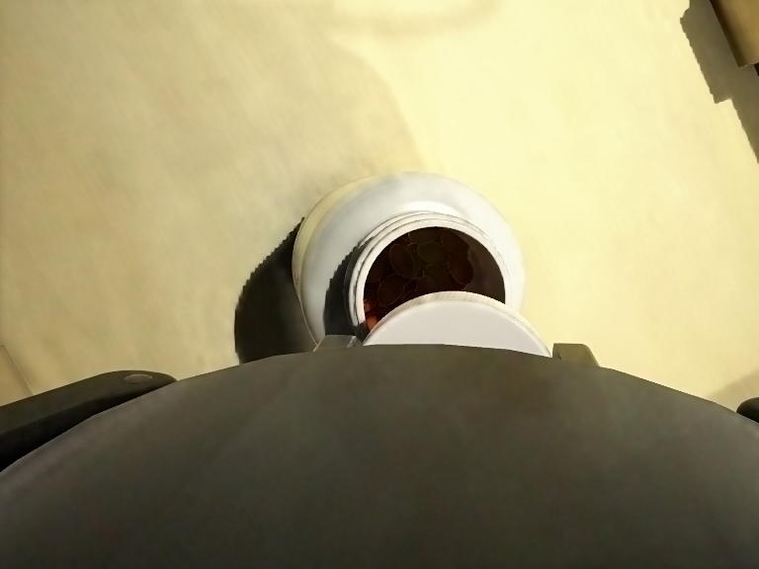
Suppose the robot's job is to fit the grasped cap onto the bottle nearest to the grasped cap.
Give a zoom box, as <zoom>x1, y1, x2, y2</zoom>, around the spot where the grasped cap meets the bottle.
<zoom>220, 99, 690, 569</zoom>
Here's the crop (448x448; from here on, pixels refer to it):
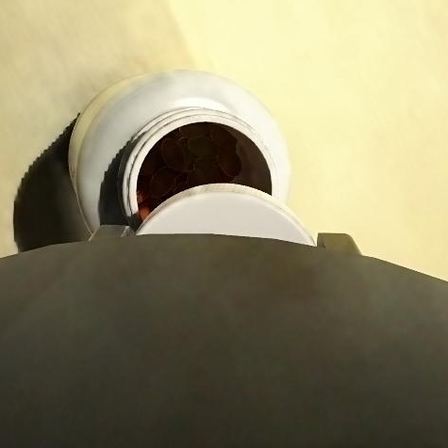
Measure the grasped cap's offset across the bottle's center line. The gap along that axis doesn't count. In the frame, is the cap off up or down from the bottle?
down
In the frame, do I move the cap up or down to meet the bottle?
up
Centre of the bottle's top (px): (204,190)
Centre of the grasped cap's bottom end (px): (222,280)
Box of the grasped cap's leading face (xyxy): [123, 182, 322, 376]
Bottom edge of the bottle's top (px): (204,266)
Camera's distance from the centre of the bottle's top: 19.6 cm
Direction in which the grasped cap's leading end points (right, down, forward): [0.10, -0.12, 0.99]
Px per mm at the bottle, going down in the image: 4.3
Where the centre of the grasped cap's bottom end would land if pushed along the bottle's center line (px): (202,259)
